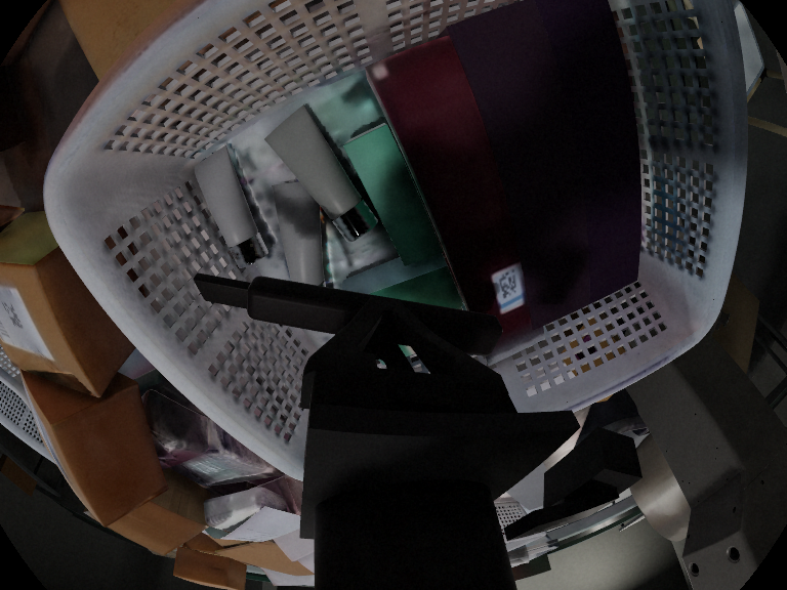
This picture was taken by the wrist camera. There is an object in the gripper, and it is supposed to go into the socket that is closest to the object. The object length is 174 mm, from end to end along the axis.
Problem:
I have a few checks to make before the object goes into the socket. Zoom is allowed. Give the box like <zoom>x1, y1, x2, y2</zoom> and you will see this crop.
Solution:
<zoom>380, 200, 700, 520</zoom>
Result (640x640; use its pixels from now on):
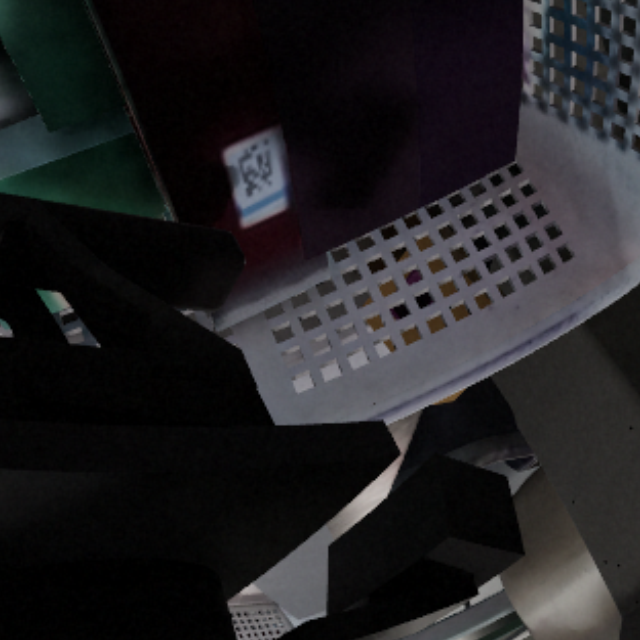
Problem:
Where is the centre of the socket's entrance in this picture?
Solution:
(413, 298)
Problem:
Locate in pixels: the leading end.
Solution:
(229, 273)
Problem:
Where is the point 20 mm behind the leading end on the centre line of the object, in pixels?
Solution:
(172, 264)
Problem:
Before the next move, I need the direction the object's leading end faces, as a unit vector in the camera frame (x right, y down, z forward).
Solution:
[0.96, 0.17, 0.23]
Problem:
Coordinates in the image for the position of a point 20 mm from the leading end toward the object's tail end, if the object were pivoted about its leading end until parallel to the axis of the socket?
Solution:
(182, 266)
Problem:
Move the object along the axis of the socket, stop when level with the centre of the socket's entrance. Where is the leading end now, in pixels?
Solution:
(434, 300)
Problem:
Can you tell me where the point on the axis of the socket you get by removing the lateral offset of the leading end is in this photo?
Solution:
(202, 269)
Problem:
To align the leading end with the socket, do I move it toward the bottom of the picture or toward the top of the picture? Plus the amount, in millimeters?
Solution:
0.1 mm up
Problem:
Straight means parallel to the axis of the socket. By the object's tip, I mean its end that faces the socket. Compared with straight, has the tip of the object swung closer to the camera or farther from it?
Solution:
closer
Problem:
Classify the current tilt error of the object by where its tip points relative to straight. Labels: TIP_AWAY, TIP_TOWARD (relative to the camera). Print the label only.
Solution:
TIP_TOWARD
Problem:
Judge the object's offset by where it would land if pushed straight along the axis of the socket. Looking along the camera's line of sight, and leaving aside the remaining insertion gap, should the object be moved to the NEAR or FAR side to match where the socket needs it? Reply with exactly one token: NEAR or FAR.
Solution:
FAR
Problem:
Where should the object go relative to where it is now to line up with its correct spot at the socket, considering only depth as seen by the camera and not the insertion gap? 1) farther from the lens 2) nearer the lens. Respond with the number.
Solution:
1
